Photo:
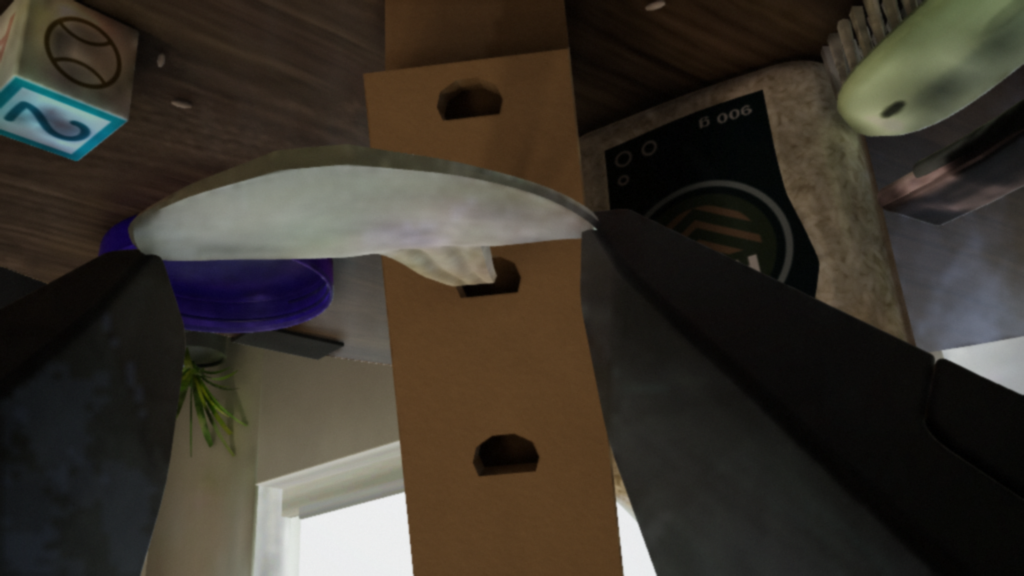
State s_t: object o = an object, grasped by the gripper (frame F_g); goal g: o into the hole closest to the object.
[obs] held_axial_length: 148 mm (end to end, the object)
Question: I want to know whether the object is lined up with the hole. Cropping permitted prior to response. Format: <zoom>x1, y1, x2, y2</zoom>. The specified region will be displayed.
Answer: <zoom>400, 210, 550, 360</zoom>
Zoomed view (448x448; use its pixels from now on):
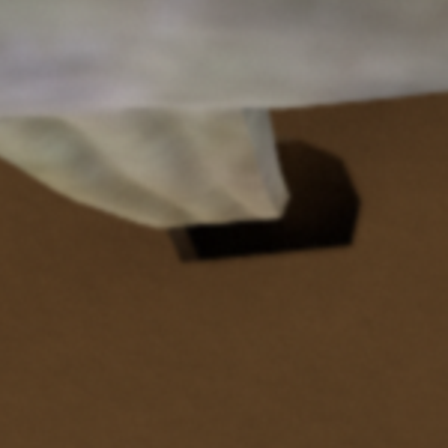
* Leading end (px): (219, 199)
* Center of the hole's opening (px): (260, 196)
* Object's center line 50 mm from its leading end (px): (157, 156)
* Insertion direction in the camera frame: [0.08, 0.01, 1.00]
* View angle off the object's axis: 5 degrees
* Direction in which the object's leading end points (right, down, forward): [0.03, 0.04, 1.00]

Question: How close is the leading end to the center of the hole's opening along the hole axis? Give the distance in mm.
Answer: Hard to tell from nearly end-on: about 0 to 16 mm. A side view would help.
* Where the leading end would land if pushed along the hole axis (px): (239, 202)
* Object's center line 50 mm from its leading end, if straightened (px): (109, 184)

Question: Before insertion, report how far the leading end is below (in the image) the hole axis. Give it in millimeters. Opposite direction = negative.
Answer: 0.5

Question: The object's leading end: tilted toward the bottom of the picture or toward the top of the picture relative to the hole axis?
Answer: Down

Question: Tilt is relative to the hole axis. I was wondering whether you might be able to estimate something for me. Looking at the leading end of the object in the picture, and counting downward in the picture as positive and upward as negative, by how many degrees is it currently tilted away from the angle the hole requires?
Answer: +2°

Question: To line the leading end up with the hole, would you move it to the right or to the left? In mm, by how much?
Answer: Right, 1.6 mm

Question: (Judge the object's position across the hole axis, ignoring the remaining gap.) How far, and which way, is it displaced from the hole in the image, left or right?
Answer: 1.6 mm left

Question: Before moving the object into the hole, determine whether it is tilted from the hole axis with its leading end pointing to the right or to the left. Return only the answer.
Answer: Left
